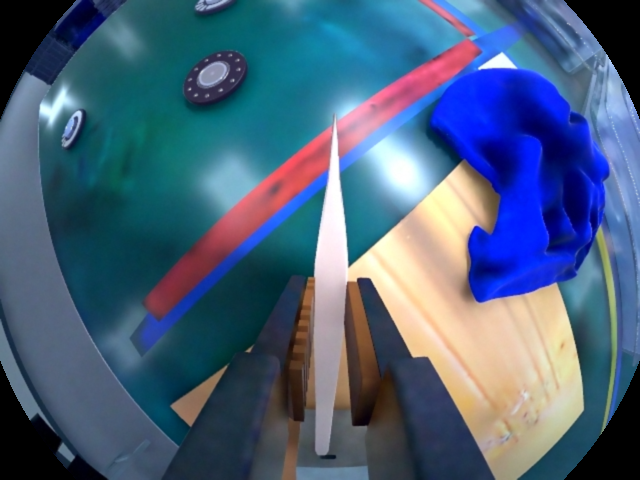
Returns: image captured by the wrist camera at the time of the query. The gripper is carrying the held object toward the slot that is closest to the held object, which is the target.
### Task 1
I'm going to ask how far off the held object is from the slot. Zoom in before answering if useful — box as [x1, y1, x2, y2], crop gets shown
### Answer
[270, 380, 370, 480]
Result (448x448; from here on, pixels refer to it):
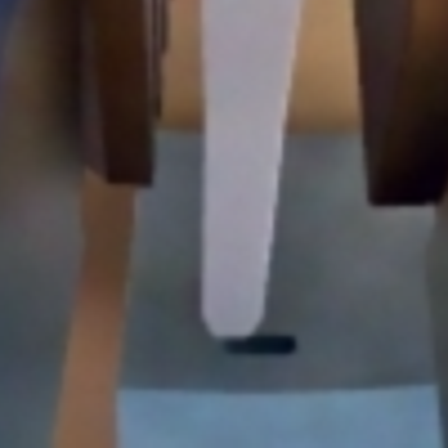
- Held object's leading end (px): (231, 330)
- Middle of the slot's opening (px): (259, 345)
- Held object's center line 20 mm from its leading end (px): (240, 193)
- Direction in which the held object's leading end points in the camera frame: [-0.04, 1.00, -0.02]
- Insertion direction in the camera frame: [-0.03, 1.00, -0.01]
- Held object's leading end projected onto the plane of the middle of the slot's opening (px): (230, 340)
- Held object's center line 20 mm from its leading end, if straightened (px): (240, 196)
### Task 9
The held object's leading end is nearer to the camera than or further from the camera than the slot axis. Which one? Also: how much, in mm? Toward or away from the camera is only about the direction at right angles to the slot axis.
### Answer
0 mm
